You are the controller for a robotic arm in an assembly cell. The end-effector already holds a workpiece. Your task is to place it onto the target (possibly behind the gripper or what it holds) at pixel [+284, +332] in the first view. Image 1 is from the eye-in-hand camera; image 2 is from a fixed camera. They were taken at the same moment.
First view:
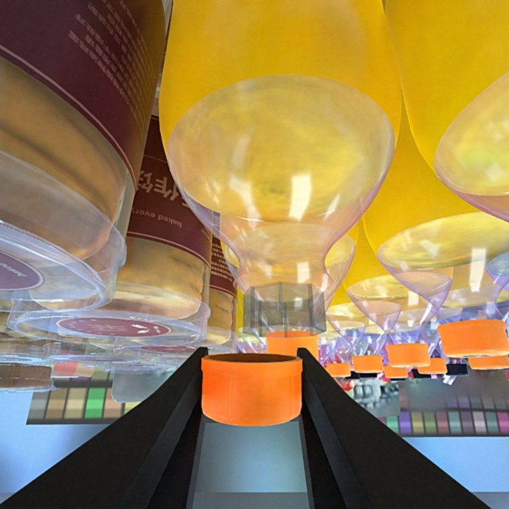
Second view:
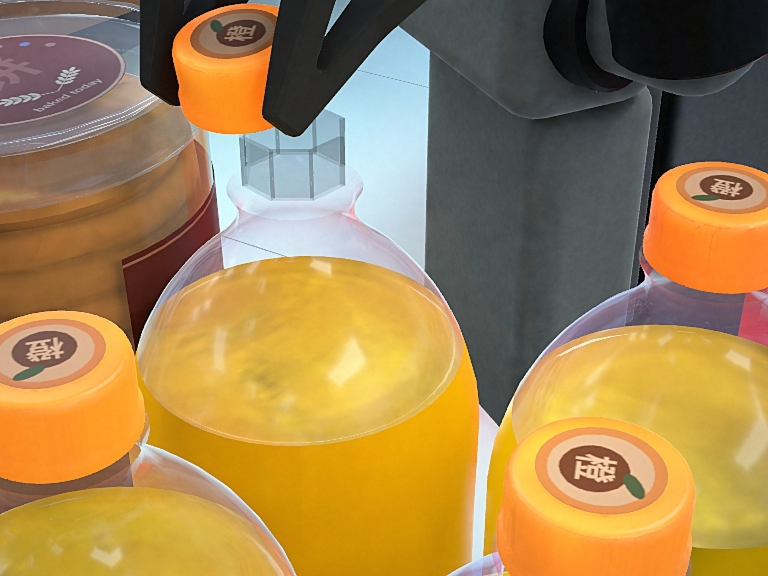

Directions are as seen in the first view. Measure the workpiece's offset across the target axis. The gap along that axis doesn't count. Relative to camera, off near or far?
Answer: Far

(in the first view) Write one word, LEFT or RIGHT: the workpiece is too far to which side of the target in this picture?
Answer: LEFT

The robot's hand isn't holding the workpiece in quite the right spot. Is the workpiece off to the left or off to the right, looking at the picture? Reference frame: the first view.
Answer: It's off to the left.

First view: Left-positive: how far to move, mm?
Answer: -10.1 mm

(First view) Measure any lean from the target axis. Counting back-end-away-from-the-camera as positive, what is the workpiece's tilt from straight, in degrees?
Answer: 11 degrees

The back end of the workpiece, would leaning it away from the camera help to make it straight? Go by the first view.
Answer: No
